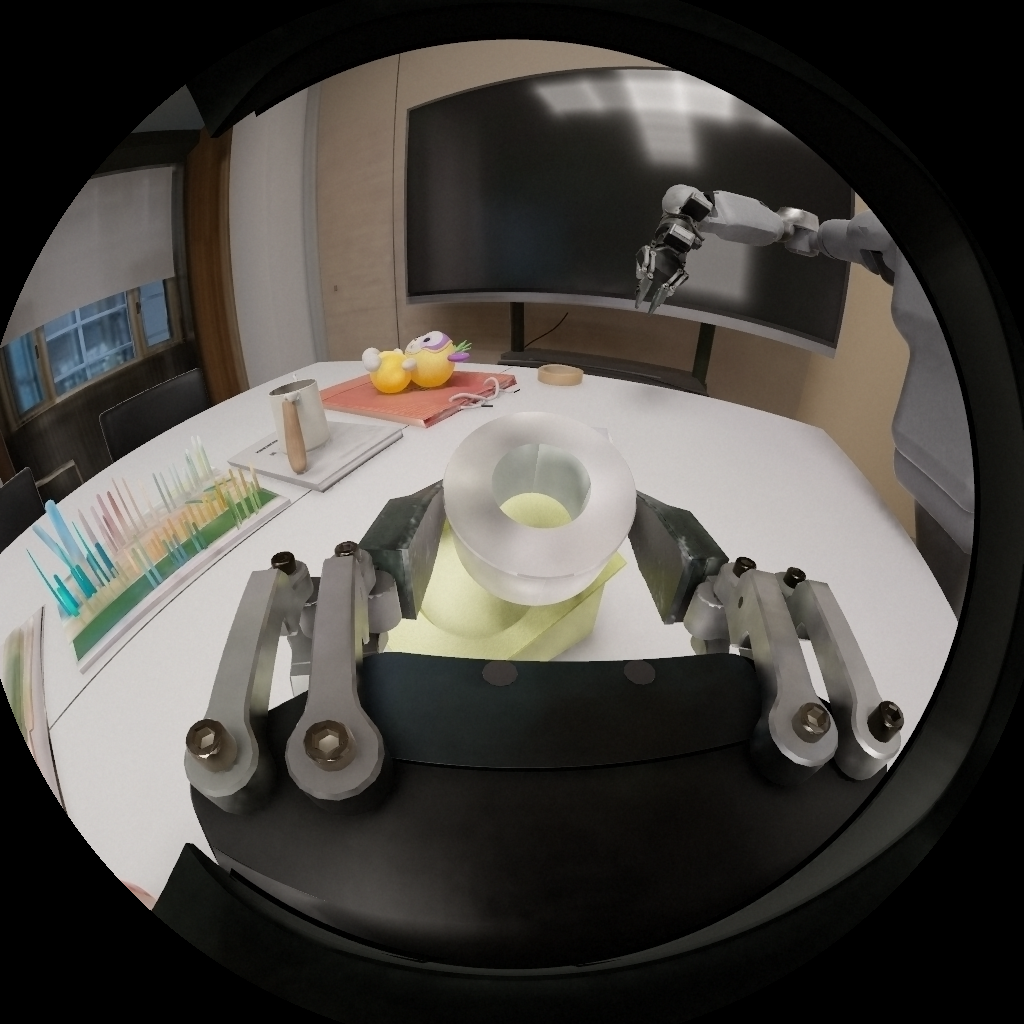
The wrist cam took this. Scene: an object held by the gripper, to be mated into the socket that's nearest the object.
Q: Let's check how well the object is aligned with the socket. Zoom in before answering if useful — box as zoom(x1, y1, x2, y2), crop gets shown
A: zoom(330, 320, 770, 760)
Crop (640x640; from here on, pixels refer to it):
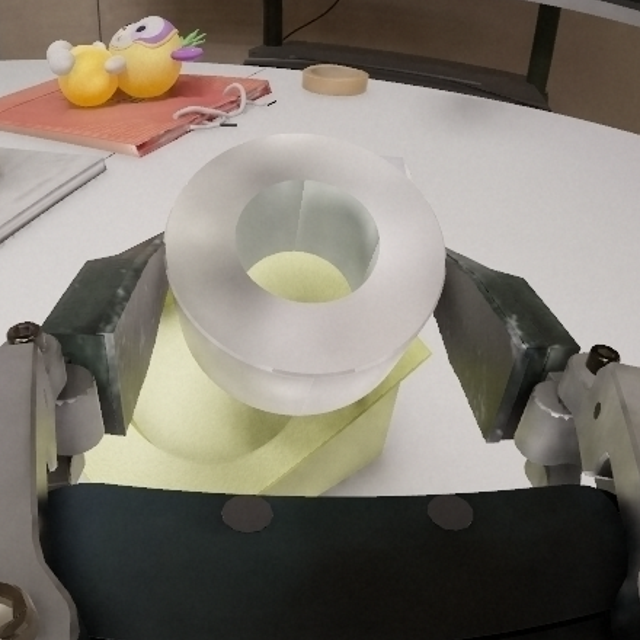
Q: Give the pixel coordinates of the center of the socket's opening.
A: (208, 363)
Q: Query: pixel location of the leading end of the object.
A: (295, 302)
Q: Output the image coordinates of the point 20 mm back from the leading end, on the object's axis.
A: (302, 265)
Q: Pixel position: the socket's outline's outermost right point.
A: (307, 365)
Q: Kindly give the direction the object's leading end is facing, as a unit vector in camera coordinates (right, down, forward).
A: [-0.03, 0.47, 0.88]
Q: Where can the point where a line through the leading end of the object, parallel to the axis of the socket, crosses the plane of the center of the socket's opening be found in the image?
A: (286, 339)
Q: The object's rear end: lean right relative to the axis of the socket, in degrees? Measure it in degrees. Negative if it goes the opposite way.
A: 0
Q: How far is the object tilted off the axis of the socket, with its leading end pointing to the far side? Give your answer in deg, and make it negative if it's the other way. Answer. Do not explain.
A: -4
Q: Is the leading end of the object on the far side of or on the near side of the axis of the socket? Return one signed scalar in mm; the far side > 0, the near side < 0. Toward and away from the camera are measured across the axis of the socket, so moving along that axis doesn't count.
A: +9
